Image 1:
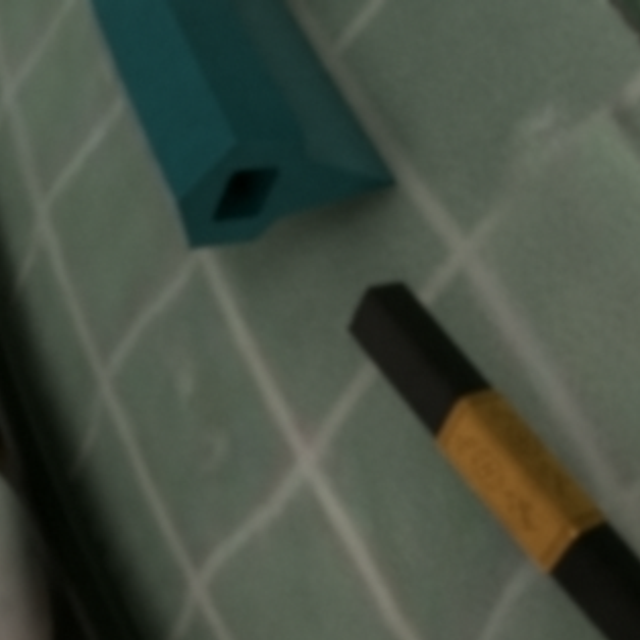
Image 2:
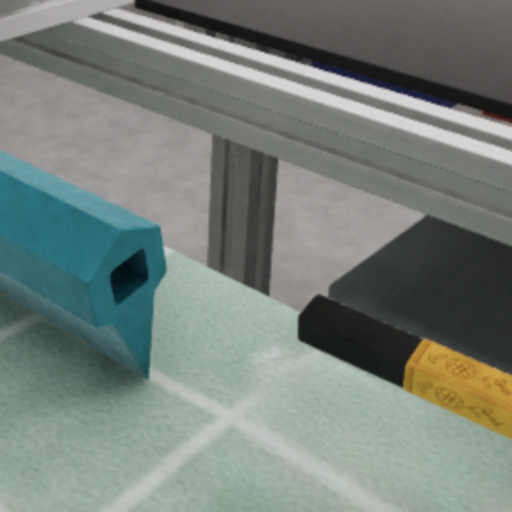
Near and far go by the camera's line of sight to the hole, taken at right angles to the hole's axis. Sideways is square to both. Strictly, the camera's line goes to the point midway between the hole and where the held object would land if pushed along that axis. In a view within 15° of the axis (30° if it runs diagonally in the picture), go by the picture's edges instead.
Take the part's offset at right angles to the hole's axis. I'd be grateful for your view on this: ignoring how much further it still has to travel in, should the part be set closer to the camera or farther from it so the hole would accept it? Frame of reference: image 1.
farther
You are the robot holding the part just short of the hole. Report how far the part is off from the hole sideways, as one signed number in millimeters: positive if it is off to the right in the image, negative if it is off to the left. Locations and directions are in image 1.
+6.2 mm
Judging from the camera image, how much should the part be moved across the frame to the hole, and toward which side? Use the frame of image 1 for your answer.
6.2 mm toward the left
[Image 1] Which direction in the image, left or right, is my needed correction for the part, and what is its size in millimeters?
Left, 6.2 mm
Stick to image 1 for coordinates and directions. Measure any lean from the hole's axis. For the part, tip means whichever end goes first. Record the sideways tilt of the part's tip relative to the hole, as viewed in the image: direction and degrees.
Left, 6°
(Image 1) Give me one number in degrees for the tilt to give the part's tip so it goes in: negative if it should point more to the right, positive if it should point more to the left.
-6°
